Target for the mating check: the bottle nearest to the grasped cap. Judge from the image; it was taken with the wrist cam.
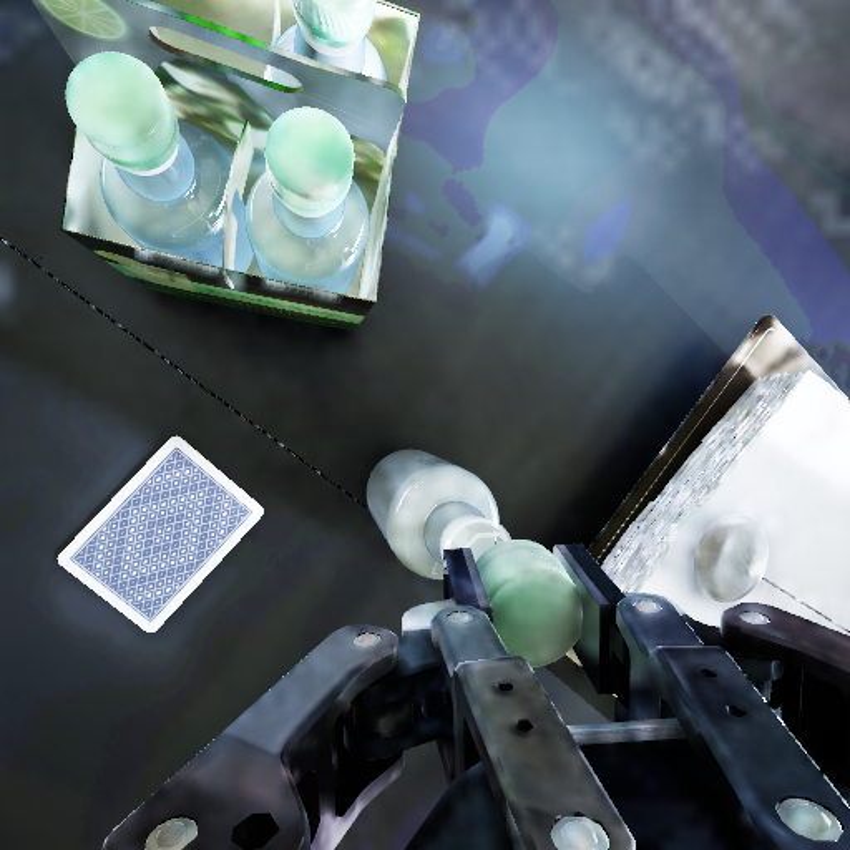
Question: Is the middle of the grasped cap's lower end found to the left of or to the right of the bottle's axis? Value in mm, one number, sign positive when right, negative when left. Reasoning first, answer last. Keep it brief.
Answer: Leading end at x=515, y=583, bottle at x=489, y=562
Gap along the axis ≈ 32.8 mm
Pushed straight on, it lands at x=480, y=553
Its miss has a component of 8.3 px left
Scale that way ≈ 3.05 px/mm
Offset = 8.3 / 3.05 = 2.7 mm
=> -2.7

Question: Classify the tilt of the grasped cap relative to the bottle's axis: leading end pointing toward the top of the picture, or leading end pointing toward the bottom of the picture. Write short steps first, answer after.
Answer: Leading end at x=515, y=583
20 mm back along its center line: x=533, y=620
If it were straight, that would be at x=543, y=608
The difference has a component of 11.9 px toward the bottom of the picture
At about 4.25 px/mm, that's 11.9 / 4.25 = 2.8 mm
Its back end leans asin(2.8 / 20) = 8° that way, so its leading end points toward the top of the picture
=> Up

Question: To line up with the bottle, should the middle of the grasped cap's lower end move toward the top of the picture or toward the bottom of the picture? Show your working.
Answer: Leading end at x=515, y=583, bottle at x=489, y=562
Gap along the axis ≈ 32.8 mm
Pushed straight on, it lands at x=480, y=553
Its miss has a component of 9.5 px toward the top of the picture
Scale that way ≈ 3.13 px/mm
Offset = 9.5 / 3.13 = 3.0 mm
=> Down

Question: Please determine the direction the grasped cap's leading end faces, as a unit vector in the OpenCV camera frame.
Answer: [-0.07, -0.18, 0.98]

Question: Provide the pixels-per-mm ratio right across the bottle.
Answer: 3.0

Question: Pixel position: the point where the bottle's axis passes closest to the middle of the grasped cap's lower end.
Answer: x=524, y=594
